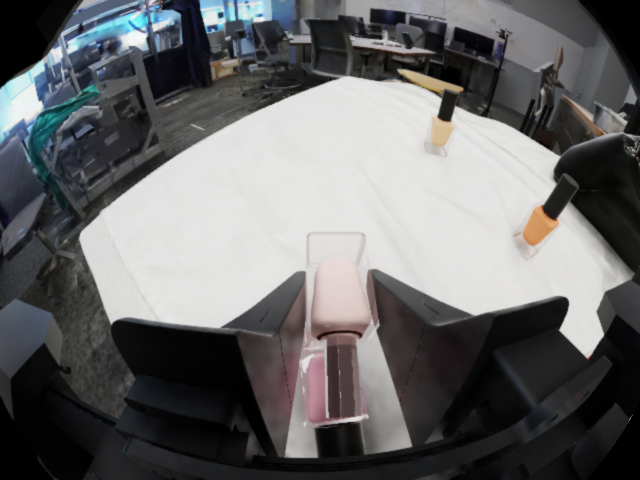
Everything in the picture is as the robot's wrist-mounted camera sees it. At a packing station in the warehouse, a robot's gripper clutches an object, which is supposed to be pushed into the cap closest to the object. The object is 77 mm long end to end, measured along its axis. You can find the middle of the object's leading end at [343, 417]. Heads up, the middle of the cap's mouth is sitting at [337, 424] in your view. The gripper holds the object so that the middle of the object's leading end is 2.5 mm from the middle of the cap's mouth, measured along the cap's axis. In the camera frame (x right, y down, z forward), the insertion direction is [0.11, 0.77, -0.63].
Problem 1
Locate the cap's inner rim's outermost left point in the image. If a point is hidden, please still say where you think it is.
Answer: [317, 426]

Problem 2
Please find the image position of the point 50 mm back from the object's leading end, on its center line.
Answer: [337, 297]

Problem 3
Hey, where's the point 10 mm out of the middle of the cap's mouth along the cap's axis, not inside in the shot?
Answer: [334, 399]

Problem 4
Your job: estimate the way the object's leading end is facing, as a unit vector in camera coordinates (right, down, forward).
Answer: [0.02, 0.77, -0.63]

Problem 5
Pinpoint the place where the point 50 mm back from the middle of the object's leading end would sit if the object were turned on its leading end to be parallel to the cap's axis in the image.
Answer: [327, 298]

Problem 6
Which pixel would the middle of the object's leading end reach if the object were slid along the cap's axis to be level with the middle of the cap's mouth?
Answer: [344, 423]

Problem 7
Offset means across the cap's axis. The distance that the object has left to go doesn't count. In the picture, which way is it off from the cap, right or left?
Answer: right

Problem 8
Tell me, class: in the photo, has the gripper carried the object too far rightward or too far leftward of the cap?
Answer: It has carried it too far rightward.

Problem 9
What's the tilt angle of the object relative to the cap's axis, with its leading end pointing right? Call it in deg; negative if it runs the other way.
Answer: -5

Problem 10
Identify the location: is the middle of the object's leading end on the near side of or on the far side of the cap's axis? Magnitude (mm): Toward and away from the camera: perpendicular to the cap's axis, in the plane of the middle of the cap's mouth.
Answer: Can't tell exactly from this view: somewhere between 3.0 mm to the near side and 22.0 mm to the far side. I'd look again from closer, or from another side.

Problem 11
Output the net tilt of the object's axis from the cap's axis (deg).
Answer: 5°
